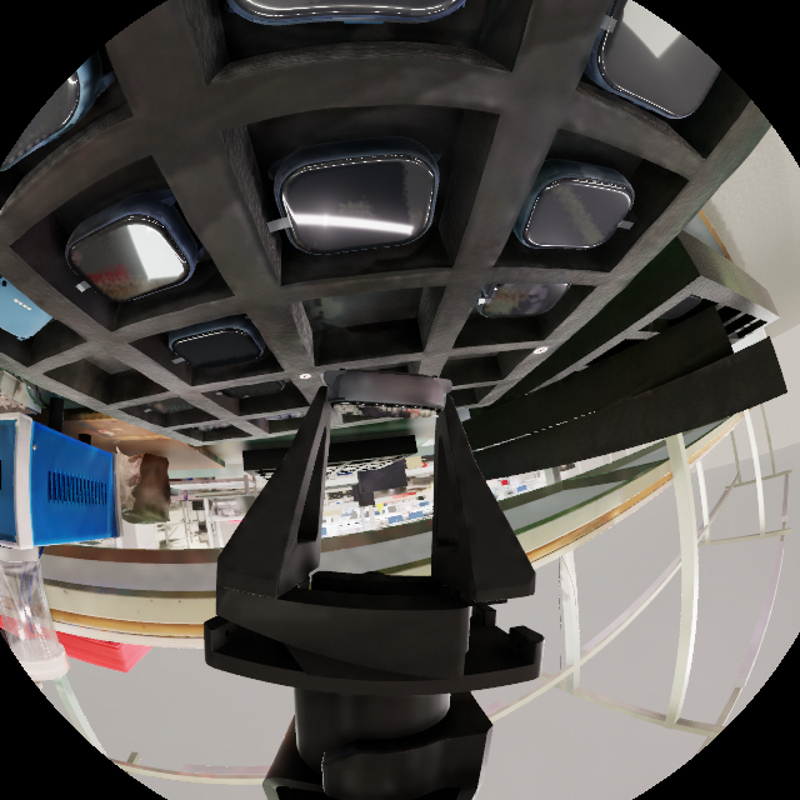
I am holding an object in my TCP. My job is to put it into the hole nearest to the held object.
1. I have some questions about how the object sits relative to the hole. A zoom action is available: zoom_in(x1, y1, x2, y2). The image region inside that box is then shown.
zoom_in(160, 120, 520, 480)
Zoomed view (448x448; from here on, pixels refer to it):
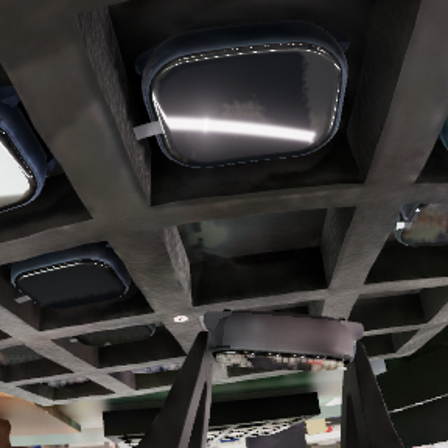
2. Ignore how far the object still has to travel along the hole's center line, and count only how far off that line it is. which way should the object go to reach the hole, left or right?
left
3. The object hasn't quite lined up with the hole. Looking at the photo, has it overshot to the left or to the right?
It has overshot to the right.
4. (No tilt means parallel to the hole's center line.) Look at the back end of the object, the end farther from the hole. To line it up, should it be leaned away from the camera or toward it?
Toward it
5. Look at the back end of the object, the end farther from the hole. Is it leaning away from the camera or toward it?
Away
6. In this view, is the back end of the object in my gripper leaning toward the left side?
Yes
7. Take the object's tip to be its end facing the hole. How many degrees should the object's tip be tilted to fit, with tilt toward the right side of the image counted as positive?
-12°
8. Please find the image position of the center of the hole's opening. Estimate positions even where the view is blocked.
[259, 263]
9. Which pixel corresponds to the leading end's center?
[281, 321]
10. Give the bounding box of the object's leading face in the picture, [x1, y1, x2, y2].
[219, 303, 351, 334]
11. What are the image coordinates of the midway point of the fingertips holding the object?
[280, 343]
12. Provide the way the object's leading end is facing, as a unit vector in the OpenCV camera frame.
[0.05, -0.99, 0.16]
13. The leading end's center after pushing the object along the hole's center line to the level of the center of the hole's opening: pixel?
[271, 261]
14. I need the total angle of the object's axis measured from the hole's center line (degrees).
14
